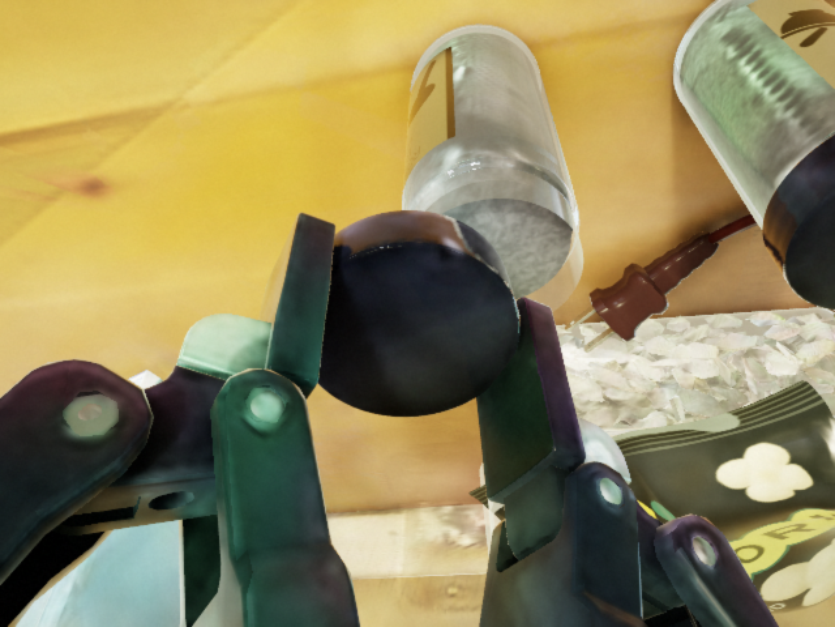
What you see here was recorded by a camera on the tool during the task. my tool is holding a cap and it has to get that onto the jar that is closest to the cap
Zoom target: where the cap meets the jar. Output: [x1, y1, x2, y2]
[180, 0, 660, 480]
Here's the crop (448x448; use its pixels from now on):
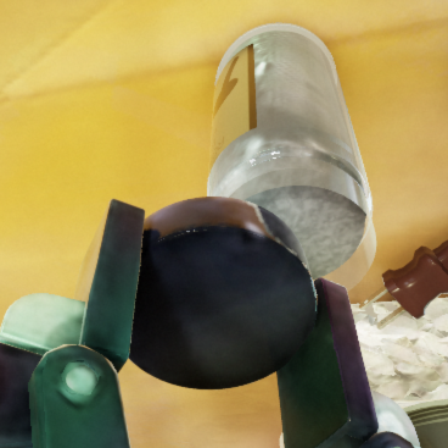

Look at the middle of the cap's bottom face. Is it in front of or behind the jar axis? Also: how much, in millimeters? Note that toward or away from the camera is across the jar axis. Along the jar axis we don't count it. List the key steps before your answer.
Leading end at (211, 283), jar at (289, 232)
Gap along the axis ≈ 16.1 mm
Pushed straight on, it lands at (214, 237)
Its miss has a component of 3.7 px away from the viewer
Scale that way ≈ 3.09 px/mm
Offset = 3.7 / 3.09 = 1.2 mm
So: 1.2 mm behind

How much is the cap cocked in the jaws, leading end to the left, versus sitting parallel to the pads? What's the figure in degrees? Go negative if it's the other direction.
-2

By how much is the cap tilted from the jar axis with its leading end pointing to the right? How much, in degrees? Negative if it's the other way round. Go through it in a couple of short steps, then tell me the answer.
Leading end at (211, 283)
10 mm back along its center line: (213, 310)
If it were straight, that would be at (209, 315)
The difference has a component of 3.9 px to the right
At about 4.6 px/mm, that's 3.9 / 4.6 = 0.8 mm
Its tail end leans asin(0.8 / 10) = 5° that way, so its leading end points to the left
So: -5

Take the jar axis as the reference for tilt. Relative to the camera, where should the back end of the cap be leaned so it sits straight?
Away from the camera
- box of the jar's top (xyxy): [216, 168, 365, 284]
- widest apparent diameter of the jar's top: 150 px
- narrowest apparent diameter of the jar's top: 115 px
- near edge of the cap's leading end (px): (203, 195)
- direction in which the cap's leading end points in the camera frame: [-0.05, -0.60, 0.80]
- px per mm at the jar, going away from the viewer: 3.1
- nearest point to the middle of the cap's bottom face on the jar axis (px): (294, 277)
